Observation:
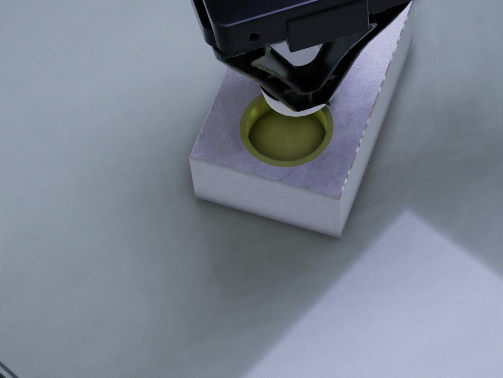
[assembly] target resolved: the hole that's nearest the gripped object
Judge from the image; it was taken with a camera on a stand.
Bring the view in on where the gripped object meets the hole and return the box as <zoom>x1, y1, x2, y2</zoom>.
<zoom>200, 0, 400, 200</zoom>
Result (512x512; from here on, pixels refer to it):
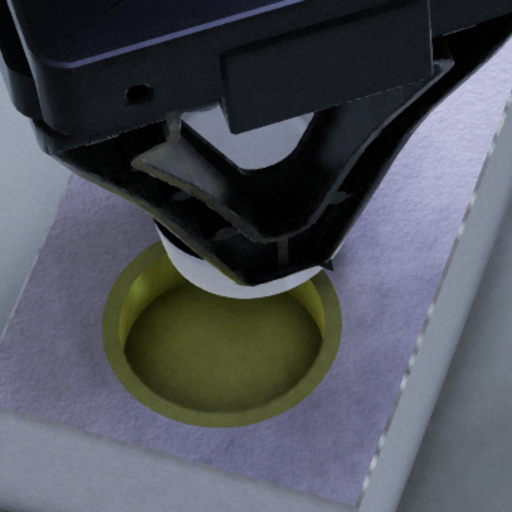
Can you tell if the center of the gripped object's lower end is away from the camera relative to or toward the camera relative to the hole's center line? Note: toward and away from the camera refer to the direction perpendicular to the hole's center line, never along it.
away
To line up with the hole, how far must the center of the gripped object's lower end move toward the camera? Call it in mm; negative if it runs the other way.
14
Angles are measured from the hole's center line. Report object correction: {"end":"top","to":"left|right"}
{"end":"top","to":"right"}
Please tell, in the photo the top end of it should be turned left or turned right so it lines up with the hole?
right
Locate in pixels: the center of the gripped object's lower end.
(258, 215)
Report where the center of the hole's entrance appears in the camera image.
(221, 324)
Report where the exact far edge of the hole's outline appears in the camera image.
(217, 238)
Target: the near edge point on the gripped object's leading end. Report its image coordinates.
(263, 299)
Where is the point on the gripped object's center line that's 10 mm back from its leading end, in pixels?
(242, 176)
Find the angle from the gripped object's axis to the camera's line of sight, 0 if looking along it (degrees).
34°
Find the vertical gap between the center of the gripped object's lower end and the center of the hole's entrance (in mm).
5 mm
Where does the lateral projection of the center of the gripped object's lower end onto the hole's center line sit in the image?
(220, 303)
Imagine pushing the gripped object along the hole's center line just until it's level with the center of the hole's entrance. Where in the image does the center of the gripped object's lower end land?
(259, 237)
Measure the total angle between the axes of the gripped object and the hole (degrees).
11°
